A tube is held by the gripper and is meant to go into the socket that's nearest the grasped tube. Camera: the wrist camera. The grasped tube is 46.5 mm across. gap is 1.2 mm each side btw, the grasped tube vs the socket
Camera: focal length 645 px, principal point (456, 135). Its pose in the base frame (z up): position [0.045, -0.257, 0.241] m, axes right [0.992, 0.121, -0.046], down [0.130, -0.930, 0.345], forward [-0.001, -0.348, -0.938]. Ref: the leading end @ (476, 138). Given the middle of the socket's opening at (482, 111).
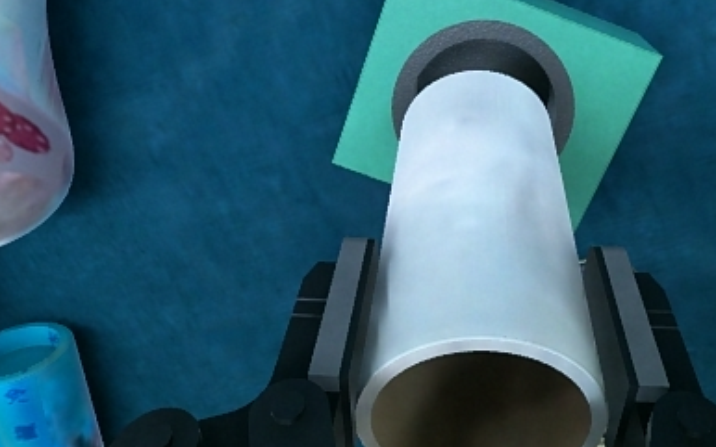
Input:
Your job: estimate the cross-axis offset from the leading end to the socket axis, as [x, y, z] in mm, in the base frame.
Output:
[1.4, 3.2, 0.0]

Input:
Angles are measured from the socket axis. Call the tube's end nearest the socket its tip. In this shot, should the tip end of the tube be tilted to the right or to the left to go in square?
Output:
It should be tilted to the right.

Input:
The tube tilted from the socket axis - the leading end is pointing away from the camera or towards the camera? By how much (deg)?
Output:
towards, 12°

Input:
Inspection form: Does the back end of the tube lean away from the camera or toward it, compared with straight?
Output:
The back end leans 12° away from the camera.

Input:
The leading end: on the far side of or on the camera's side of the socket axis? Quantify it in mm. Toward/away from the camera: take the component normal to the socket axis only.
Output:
far side, 3.1 mm

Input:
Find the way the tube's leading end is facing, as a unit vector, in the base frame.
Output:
[-0.05, 0.20, -0.98]

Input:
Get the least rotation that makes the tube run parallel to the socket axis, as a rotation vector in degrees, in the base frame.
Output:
[-12, -3, 0]

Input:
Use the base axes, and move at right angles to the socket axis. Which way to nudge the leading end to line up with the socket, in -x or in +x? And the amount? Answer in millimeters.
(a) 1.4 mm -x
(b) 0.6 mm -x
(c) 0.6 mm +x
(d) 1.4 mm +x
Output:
d

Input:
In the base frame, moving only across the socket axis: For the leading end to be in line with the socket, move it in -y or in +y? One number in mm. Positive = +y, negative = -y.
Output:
3.2

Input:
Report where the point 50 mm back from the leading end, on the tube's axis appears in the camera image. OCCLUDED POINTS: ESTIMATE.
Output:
(477, 249)

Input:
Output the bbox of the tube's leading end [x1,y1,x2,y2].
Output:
[401, 70, 551, 198]

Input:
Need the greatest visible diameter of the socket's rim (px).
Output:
147 px

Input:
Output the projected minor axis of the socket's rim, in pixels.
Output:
140 px

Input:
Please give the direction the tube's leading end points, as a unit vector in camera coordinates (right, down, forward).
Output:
[0.02, -0.53, 0.85]

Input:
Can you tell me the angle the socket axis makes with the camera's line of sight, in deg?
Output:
18°

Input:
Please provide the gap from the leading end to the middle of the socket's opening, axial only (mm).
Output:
17.3 mm

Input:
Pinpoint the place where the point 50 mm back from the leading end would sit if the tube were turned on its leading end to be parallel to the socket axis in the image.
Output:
(472, 213)

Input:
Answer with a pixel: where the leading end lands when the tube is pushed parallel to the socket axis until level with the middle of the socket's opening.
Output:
(477, 120)
